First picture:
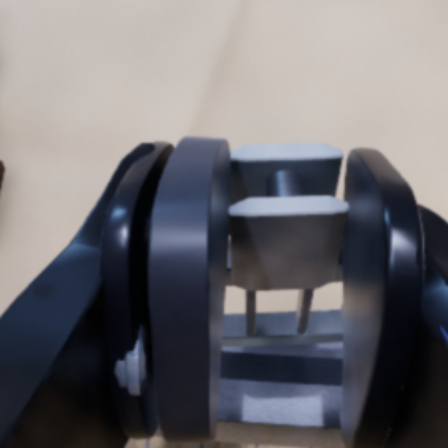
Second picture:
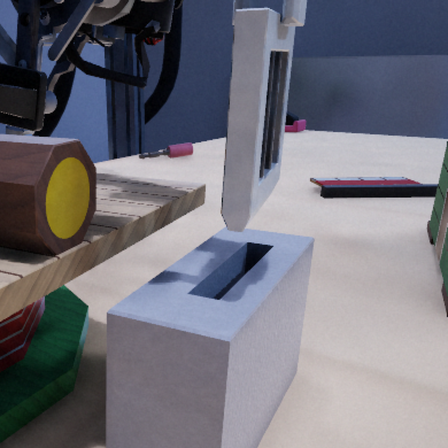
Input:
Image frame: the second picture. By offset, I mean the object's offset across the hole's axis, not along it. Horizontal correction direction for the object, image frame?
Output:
left
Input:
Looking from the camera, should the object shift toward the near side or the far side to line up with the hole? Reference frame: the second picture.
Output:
Near side
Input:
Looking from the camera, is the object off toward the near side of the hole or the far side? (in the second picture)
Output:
Far side
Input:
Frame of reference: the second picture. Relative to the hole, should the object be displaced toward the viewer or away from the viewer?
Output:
Toward the viewer
